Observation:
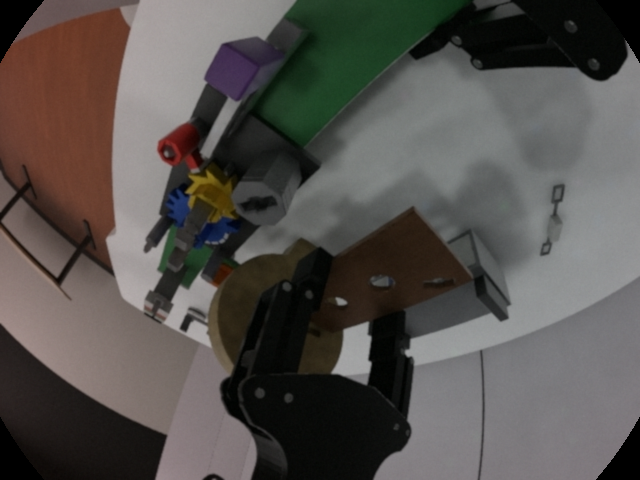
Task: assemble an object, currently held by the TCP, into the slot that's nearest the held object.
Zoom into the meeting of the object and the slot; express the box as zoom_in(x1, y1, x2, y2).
zoom_in(200, 140, 480, 420)
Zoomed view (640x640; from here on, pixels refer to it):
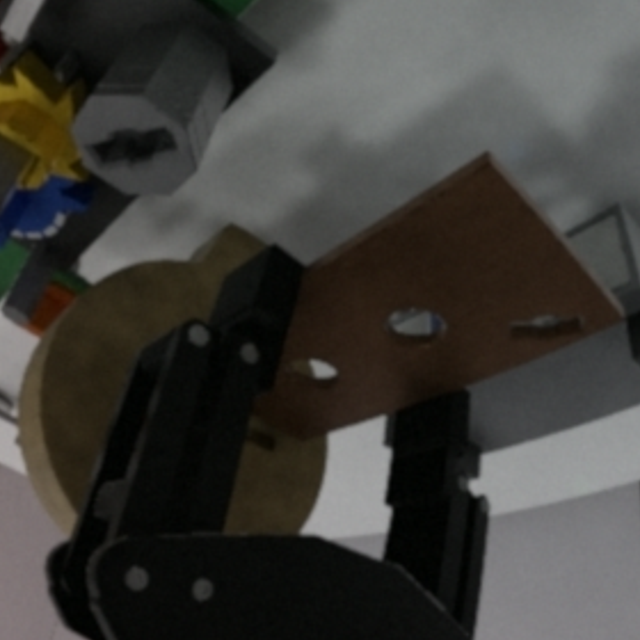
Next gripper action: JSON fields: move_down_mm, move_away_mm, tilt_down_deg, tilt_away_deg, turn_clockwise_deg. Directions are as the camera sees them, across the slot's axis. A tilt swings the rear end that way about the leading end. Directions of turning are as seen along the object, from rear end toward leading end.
{"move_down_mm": 0.4, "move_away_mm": -7.6, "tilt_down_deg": 1, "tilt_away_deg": -1, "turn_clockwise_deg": -4}
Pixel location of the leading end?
[237, 400]
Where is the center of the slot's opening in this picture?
[205, 413]
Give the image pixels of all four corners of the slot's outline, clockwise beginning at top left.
[129, 366], [276, 437], [273, 453], [123, 382]
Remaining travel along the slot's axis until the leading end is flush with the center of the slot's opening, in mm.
7 mm
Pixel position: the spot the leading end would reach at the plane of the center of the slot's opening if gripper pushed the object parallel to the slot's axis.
[224, 405]
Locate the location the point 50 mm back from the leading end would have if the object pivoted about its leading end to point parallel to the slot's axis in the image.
[360, 352]
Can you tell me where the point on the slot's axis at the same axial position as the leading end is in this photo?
[217, 409]
